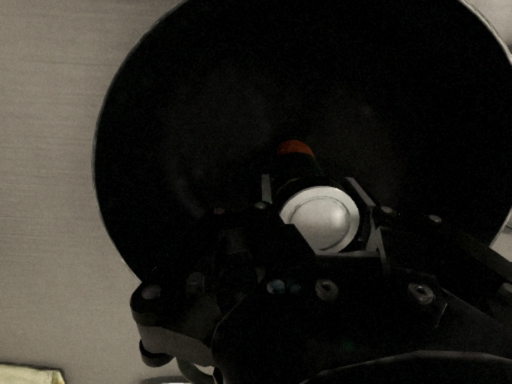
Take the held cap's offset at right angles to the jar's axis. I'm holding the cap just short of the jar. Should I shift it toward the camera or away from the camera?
I should shift it away from the camera.
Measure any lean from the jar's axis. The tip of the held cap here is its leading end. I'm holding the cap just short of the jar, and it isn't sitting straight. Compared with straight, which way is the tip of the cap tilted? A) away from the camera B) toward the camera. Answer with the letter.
A
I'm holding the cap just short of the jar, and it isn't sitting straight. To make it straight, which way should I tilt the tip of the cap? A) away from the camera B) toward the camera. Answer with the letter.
B
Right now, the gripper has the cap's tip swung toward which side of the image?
Left
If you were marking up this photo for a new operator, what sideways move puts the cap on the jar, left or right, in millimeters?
Left, 4.2 mm
